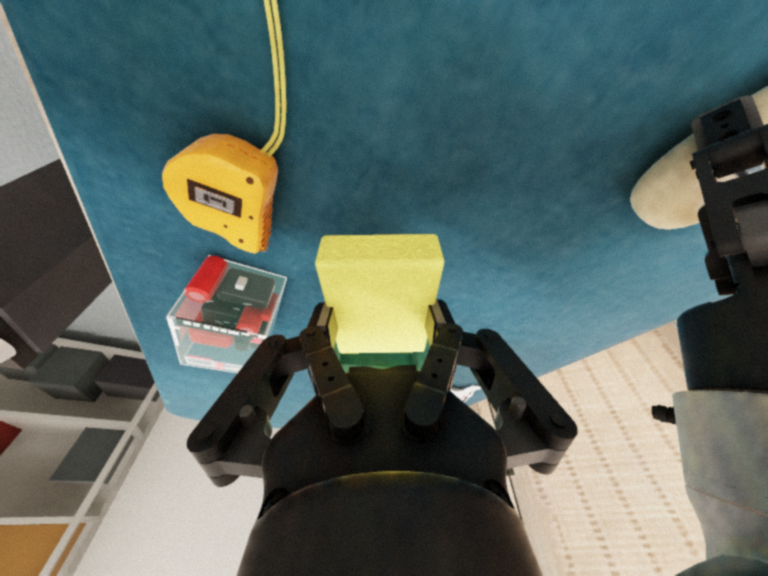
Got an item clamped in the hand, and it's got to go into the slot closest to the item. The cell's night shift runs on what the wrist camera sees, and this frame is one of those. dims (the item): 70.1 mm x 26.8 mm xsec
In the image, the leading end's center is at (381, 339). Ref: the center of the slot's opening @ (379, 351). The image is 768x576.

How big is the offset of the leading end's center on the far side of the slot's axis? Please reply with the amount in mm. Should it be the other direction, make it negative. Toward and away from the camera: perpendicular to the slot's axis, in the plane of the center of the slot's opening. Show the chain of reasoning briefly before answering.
Leading end at (381, 339), slot at (379, 351)
Gap along the axis ≈ 25.0 mm
Pushed straight in, it lands at (377, 353)
Its miss has a component of 2.5 px toward the camera
Scale that way ≈ 0.98 px/mm
Offset = 2.5 / 0.98 = 2.6 mm
Answer: -2.6
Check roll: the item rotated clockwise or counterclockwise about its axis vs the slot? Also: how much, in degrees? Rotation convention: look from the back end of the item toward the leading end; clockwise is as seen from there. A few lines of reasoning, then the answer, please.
Across its leading end, its midline runs from (340, 340) to (422, 338)
Matched to the slot, that would run from (340, 340) to (422, 339)
So it's rolled about 0°
Answer: 0°
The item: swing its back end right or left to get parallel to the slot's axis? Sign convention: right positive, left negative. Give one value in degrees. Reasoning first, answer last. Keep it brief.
Leading end at (381, 339)
50 mm back along its center line: (380, 301)
If it were straight, that would be at (392, 303)
The difference has a component of 11.8 px left
At about 1.42 px/mm, that's 11.8 / 1.42 = 8.3 mm
Its back end leans asin(8.3 / 50) = 10° that way, so its leading end points right
Answer: 10
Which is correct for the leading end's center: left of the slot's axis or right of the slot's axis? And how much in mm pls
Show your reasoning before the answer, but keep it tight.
Leading end at (381, 339), slot at (379, 351)
Gap along the axis ≈ 25.0 mm
Pushed straight in, it lands at (377, 353)
Its miss has a component of 1.4 px left
Scale that way ≈ 1.08 px/mm
Offset = 1.4 / 1.08 = 1.3 mm
Answer: left, 1.3 mm
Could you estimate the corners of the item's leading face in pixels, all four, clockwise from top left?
(342, 327), (420, 326), (424, 352), (339, 354)
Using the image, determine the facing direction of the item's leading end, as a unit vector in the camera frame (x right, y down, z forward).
[0.00, 0.69, 0.73]
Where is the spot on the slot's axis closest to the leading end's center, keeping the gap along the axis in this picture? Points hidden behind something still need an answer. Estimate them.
(383, 337)
